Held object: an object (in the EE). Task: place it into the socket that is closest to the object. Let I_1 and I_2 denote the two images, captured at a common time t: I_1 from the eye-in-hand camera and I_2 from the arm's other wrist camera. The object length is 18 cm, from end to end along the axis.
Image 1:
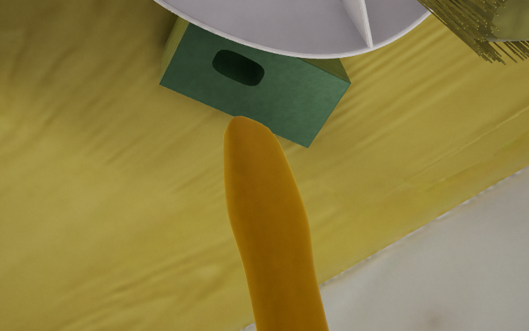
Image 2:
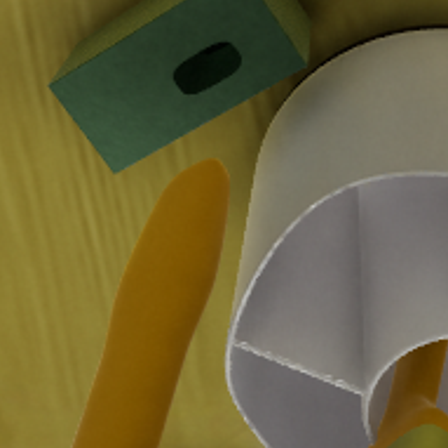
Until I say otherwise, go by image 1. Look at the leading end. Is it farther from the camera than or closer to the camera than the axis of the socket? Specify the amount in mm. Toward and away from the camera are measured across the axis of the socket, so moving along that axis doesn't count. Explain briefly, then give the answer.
Image 1: leading end at (248, 124), socket at (238, 68)
Image 2: leading end at (201, 170), socket at (207, 68)
Let g be the gap along the axis, d the offset away from image 1's camera, and s the offset to the right in image 1
s ≈ 0.6 mm
In image 1 it looks 18.4 mm out along the axis: 0.42 g + 0.91 d = 18.4
In image 2 it looks 6.7 mm across the axis (right is positive): -1.0 d - 0.07 s = 6.7
Solving: g = 58.4 mm, d = -6.7 mm
So: 6.7 mm closer
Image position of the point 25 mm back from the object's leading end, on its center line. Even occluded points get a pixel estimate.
(257, 167)
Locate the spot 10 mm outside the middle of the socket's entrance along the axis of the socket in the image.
(240, 78)
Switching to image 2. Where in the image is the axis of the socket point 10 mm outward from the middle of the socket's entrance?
(202, 81)
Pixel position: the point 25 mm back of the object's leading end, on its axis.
(184, 225)
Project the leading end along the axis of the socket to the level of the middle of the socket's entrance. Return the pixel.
(226, 78)
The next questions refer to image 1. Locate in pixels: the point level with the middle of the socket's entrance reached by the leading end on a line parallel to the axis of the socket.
(238, 52)
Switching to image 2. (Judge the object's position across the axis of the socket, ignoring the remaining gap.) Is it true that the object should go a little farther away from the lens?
No
